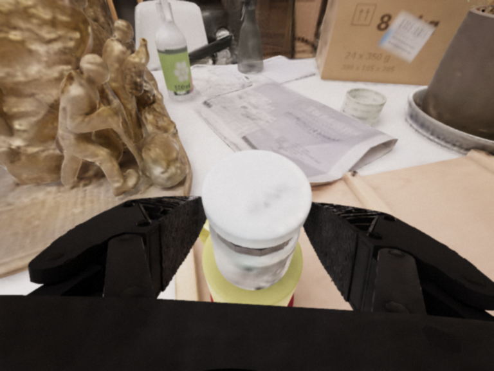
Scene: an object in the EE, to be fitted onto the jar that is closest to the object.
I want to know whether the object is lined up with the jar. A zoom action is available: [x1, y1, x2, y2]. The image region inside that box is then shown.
[180, 130, 370, 320]
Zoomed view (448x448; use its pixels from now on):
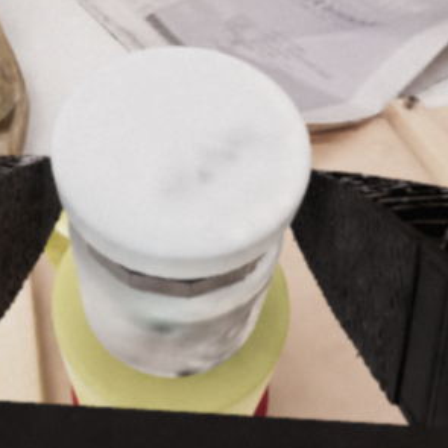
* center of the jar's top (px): (177, 187)
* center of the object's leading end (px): (179, 160)
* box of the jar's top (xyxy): [73, 115, 280, 282]
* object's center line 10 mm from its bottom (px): (181, 136)
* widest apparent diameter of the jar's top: 208 px
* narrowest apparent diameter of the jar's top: 166 px
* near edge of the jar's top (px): (171, 283)
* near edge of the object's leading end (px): (170, 279)
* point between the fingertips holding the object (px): (175, 176)
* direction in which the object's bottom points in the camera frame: [-0.02, 0.61, 0.79]
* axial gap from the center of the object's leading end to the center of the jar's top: 9.7 mm
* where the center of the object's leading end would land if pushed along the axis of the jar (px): (177, 185)

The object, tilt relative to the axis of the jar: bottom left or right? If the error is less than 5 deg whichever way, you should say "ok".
ok

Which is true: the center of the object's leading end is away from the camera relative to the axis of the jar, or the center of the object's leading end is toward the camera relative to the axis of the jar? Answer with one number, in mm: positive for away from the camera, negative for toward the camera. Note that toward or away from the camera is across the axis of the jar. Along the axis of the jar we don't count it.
0.8

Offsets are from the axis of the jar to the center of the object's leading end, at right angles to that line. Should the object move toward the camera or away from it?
toward

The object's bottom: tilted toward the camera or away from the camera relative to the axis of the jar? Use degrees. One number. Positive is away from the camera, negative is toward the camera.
6
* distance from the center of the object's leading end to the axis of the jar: 0.8 mm
